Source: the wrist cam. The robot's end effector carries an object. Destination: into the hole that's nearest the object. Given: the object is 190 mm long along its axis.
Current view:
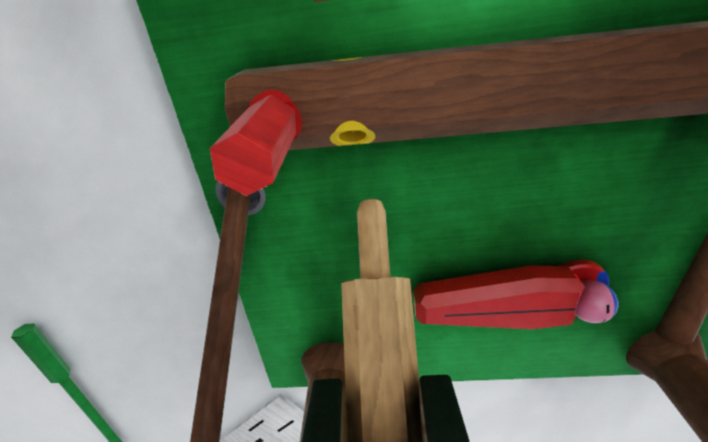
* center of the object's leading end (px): (370, 202)
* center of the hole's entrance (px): (352, 137)
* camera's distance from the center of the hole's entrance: 11.3 cm
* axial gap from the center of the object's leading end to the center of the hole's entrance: 21.9 mm
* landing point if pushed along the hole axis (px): (366, 130)
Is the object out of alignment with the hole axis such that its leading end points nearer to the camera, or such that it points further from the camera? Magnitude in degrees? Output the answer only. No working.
further, 4°
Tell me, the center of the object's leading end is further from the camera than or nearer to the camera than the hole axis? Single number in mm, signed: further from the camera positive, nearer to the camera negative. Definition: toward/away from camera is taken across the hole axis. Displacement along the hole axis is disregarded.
-4.3
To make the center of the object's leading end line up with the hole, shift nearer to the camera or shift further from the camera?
further
